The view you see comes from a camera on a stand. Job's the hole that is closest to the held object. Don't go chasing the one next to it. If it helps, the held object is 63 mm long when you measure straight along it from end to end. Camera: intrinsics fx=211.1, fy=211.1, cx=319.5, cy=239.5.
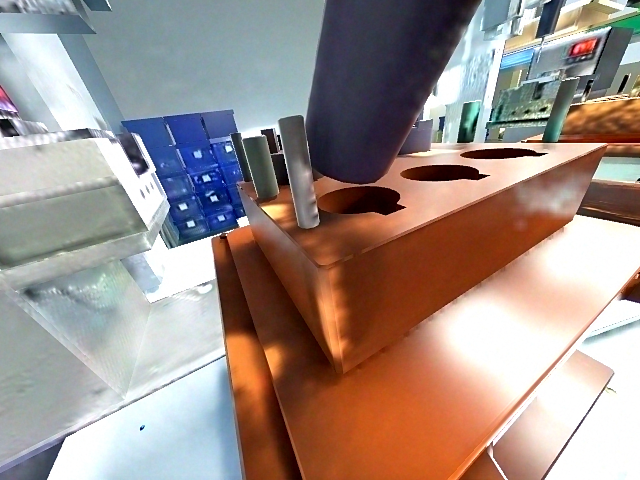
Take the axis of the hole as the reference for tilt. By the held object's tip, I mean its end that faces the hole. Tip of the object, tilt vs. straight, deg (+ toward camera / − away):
-20°
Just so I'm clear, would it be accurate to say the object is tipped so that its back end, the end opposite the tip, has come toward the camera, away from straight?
Yes
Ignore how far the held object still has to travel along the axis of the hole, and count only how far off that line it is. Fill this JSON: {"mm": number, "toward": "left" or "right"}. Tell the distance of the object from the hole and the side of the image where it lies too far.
{"mm": 5, "toward": "left"}
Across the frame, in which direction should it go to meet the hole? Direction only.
right
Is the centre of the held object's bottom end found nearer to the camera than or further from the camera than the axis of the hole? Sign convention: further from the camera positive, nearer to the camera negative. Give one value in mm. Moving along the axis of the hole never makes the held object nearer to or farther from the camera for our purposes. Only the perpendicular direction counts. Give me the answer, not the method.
3
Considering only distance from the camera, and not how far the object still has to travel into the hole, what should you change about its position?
Move it closer to the camera
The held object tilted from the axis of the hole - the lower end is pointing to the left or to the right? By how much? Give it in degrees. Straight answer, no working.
Left, 23°
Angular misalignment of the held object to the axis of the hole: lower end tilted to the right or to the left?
Left
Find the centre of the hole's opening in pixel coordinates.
(360, 199)
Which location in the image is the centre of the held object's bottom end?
(343, 159)
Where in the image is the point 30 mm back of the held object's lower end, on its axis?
(385, 38)
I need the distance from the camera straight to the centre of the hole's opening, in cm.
7.6 cm
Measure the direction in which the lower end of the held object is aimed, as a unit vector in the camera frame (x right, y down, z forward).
[-0.23, 0.62, 0.75]
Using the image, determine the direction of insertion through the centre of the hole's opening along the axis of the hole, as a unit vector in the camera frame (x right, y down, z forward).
[0.14, 0.87, 0.48]
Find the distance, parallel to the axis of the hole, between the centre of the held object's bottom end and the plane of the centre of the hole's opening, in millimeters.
13 mm
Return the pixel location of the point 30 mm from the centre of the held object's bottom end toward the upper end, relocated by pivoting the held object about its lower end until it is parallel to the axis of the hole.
(334, 39)
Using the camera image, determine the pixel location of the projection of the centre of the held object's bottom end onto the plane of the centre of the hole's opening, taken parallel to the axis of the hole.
(346, 197)
